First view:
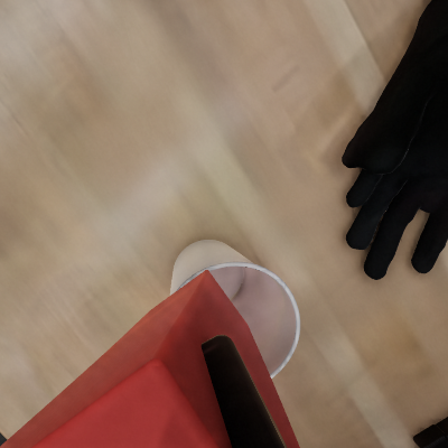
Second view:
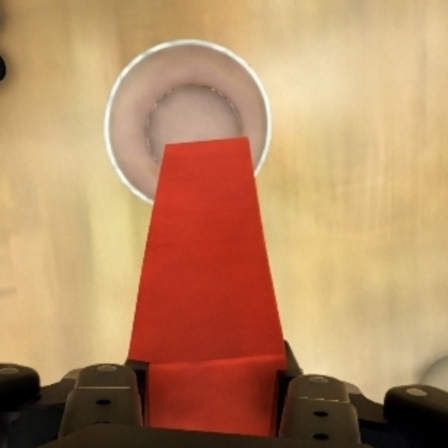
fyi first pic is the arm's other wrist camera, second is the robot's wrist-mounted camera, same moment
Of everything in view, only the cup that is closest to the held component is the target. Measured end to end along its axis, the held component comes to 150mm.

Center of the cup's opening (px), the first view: (232, 331)
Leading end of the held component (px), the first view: (199, 317)
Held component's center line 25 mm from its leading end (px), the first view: (195, 329)
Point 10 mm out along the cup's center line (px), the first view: (236, 341)
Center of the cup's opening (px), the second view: (188, 128)
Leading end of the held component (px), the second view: (210, 177)
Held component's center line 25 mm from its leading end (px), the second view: (210, 200)
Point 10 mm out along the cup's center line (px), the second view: (187, 127)
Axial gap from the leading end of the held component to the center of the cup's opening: 9.4 mm
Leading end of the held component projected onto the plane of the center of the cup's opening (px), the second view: (210, 176)
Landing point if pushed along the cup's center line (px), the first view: (196, 309)

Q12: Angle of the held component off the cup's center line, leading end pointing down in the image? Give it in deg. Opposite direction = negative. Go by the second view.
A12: -20

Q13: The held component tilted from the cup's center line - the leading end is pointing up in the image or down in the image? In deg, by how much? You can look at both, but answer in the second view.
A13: 20 degrees up

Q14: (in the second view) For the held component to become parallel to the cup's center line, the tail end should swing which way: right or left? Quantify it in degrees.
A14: 1 degree left

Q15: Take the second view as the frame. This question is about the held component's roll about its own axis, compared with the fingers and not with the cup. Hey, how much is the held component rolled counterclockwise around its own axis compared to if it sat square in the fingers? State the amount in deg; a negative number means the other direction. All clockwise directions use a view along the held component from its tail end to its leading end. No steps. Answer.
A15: 8

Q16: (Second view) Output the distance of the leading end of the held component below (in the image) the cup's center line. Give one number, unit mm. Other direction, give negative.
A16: 22.1

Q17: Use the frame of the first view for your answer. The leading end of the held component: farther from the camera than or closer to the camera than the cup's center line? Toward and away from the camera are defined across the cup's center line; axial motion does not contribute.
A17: Closer

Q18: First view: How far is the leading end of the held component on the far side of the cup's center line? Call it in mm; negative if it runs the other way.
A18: -19.7
